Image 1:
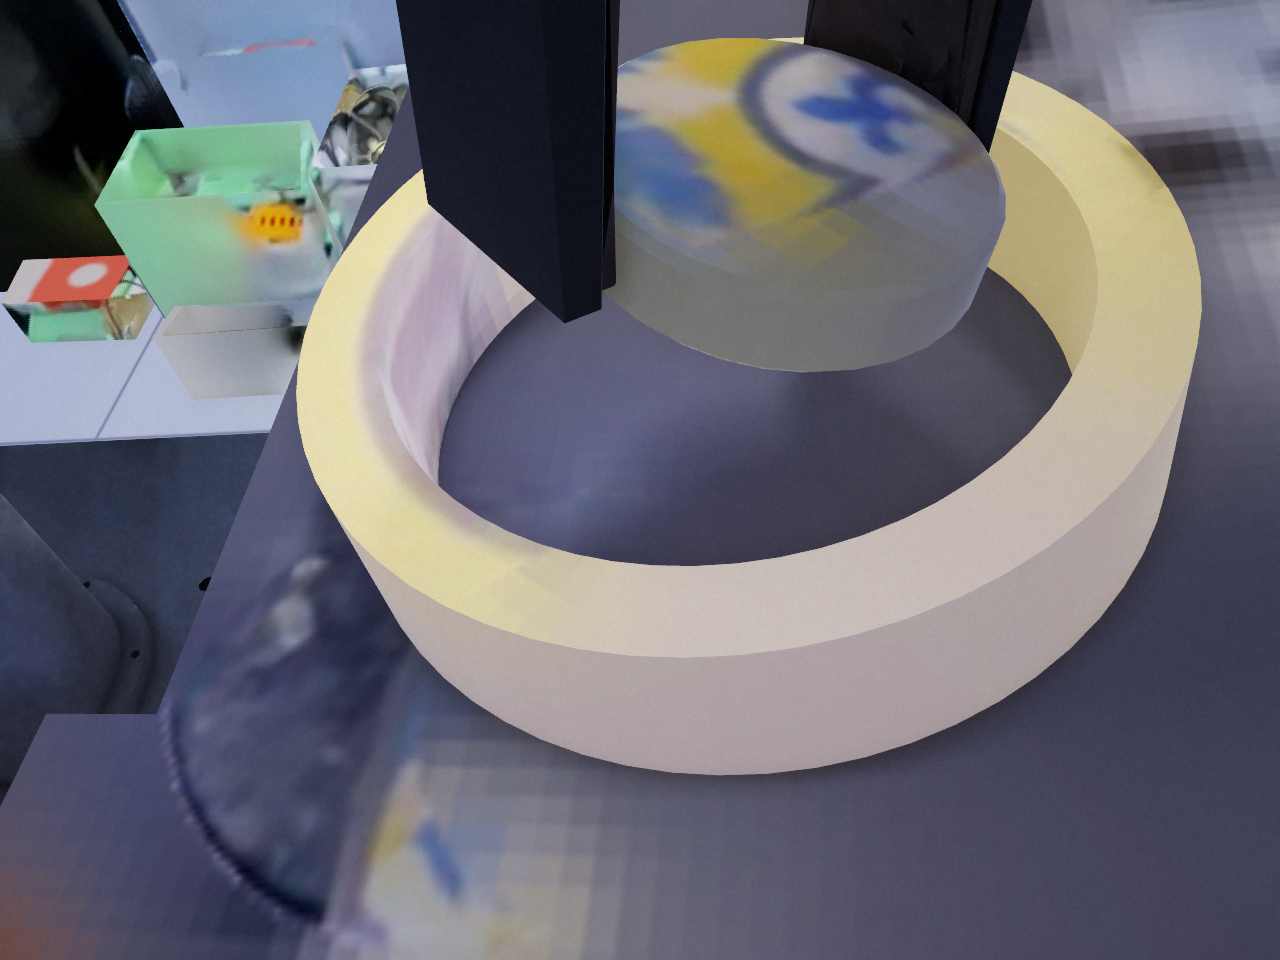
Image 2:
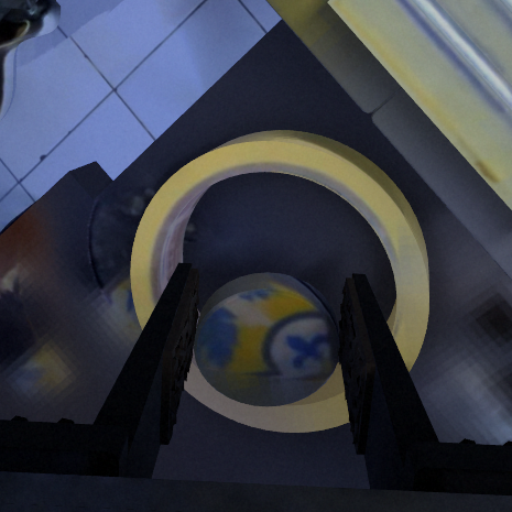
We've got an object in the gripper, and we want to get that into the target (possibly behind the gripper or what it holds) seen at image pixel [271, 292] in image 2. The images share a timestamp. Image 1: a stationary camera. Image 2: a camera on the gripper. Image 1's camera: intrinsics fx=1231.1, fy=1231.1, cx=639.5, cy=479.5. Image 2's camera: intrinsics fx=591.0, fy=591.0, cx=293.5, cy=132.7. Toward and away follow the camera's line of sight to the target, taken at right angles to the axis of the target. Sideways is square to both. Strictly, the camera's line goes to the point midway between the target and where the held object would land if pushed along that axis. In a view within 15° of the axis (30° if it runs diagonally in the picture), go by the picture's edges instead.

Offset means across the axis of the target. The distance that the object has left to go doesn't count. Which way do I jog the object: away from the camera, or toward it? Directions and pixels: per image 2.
toward

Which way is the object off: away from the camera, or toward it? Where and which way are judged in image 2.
away

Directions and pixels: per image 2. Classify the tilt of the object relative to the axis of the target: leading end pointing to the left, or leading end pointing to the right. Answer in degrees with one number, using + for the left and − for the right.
17

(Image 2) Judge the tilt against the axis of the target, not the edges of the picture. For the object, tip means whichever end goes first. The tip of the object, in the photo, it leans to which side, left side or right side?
left

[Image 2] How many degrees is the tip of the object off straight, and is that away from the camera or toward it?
4°, toward the camera

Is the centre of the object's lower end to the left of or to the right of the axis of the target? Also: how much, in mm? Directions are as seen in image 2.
Right, 5 mm

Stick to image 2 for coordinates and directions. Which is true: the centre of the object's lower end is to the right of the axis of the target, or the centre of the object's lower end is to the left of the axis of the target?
Right

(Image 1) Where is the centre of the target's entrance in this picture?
(721, 279)

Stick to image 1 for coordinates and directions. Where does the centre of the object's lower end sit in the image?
(768, 239)

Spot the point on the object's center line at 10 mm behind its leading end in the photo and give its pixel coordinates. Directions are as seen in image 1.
(788, 159)

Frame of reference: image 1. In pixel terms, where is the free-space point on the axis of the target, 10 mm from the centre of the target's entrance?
(709, 208)

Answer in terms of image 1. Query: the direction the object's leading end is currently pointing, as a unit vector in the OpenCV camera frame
[-0.12, 0.65, 0.75]

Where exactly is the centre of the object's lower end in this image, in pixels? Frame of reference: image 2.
(267, 328)

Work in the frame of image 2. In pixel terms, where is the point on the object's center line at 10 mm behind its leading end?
(267, 350)

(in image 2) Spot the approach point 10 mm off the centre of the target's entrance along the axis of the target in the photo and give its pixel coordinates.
(263, 305)

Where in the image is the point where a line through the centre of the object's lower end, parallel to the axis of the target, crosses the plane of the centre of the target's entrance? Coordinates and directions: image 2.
(274, 315)

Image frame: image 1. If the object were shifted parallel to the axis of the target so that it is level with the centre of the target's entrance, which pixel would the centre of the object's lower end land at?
(777, 302)
